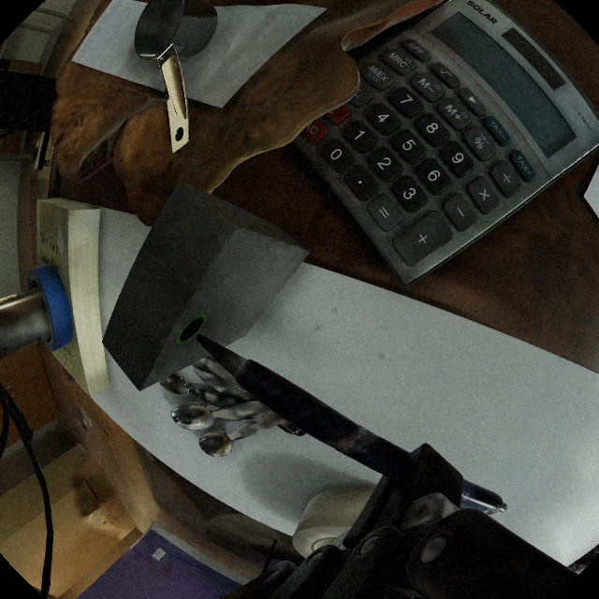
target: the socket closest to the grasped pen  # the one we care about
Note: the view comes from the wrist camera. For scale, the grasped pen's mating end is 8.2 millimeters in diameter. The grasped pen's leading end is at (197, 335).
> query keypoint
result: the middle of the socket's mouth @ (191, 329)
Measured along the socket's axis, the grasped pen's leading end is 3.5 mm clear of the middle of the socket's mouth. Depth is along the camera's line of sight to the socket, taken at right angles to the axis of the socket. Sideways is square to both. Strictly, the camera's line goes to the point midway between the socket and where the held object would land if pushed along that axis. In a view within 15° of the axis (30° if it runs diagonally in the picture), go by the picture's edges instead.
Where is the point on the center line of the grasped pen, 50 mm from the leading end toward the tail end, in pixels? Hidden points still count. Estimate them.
(336, 430)
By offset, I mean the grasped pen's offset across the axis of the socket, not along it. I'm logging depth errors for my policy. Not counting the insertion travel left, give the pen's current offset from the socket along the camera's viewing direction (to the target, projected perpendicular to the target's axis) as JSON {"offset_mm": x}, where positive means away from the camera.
{"offset_mm": -2.6}
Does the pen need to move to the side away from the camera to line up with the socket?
Yes
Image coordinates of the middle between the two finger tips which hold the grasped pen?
(424, 472)
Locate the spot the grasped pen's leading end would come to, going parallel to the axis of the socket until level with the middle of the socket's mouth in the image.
(189, 327)
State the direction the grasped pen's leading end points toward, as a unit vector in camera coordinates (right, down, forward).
[-0.82, -0.56, 0.05]
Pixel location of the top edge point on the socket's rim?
(203, 317)
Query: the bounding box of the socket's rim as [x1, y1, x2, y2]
[179, 316, 203, 341]
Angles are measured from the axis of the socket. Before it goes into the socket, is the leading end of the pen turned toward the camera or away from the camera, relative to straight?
toward
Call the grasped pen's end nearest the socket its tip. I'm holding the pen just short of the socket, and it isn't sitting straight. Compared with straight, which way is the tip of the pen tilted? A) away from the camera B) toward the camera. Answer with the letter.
B
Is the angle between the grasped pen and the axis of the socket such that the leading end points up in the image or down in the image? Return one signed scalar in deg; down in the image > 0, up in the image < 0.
7
